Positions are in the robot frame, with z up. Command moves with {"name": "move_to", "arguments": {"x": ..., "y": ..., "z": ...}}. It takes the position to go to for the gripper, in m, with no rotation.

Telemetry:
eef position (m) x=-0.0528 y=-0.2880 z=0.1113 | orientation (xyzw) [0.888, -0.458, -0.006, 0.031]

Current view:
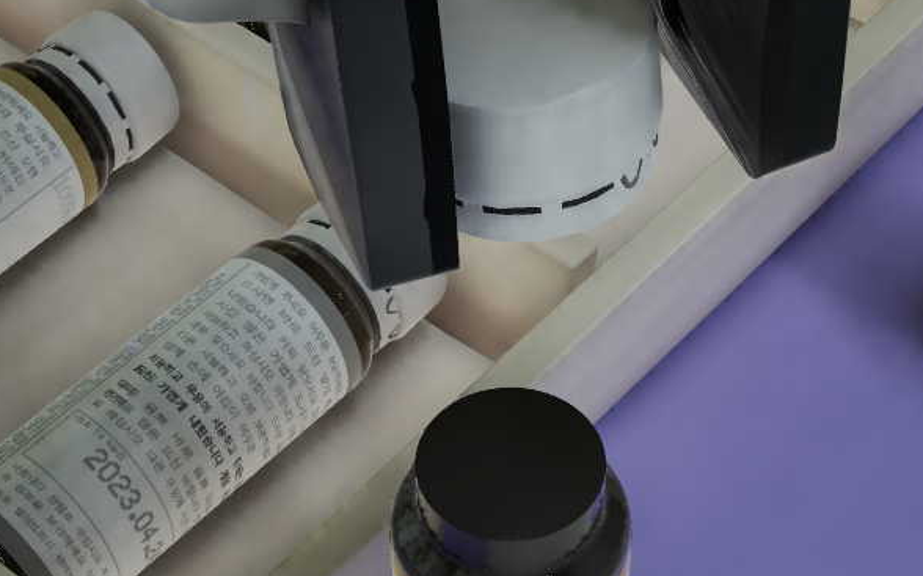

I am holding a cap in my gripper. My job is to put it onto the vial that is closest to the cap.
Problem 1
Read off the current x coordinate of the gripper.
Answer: -0.0528
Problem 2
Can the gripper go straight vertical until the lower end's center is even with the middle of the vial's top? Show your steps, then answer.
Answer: Now at x=-0.0528 y=-0.2880 z=0.1113
Move by x=0.0000 y=0.0000 z=-0.0357
x: -0.0528 + 0.0000 = -0.0528
y: -0.2880 + 0.0000 = -0.2880
z: 0.1113 - 0.0357 = 0.0756
So: {"name": "move_to", "arguments": {"x": -0.0528, "y": -0.2880, "z": 0.0756}}
